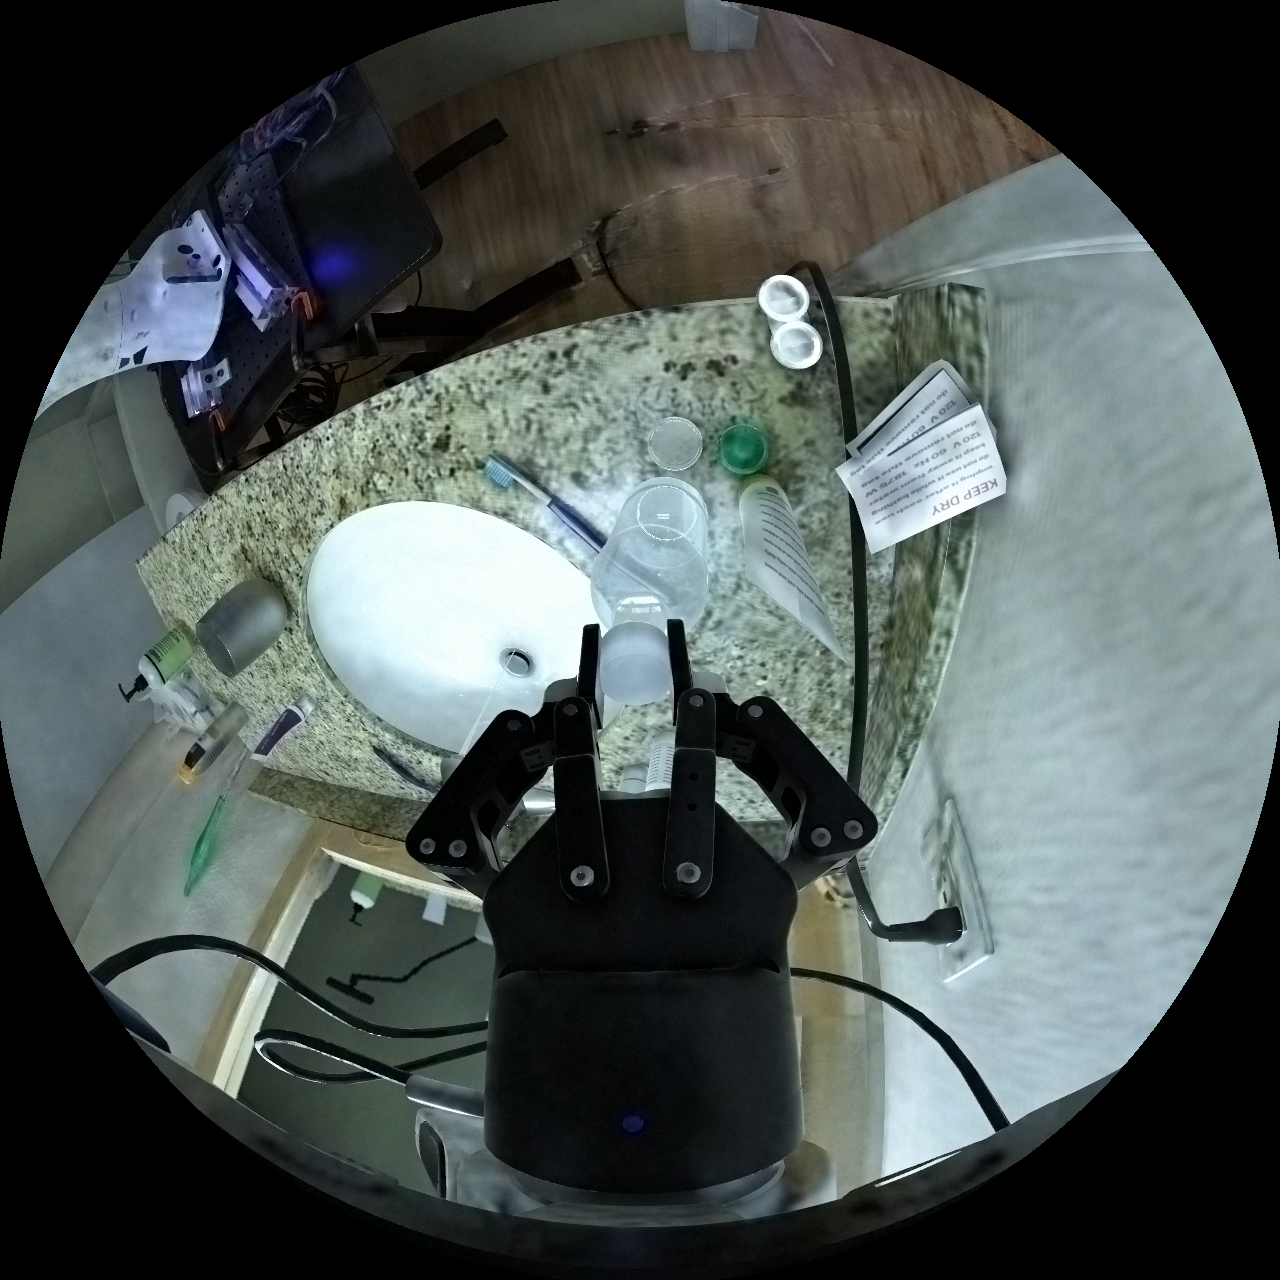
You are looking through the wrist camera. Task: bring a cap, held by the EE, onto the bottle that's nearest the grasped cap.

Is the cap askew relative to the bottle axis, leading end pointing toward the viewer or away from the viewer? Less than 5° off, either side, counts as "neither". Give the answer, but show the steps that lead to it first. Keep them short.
If it were straight, the cap would be seen about 38° from end-on
It's seen about 41° from end-on
Its rear end leans 41 - 38 = 3° away from the viewer, so its leading end points toward the viewer
So: neither

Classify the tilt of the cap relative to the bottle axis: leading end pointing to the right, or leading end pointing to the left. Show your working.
Leading end at (634, 649)
10 mm back along its center line: (635, 666)
If it were straight, that would be at (630, 664)
The difference has a component of 4.5 px to the right
At about 2.57 px/mm, that's 4.5 / 2.57 = 1.8 mm
Its rear end leans asin(1.8 / 10) = 10° that way, so its leading end points to the left
So: Left
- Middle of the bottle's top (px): (636, 643)
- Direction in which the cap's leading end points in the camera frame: [-0.03, -0.64, 0.77]
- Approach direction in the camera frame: [0.14, -0.58, 0.80]
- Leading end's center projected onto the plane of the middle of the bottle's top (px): (636, 643)
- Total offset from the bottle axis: 0.1 mm
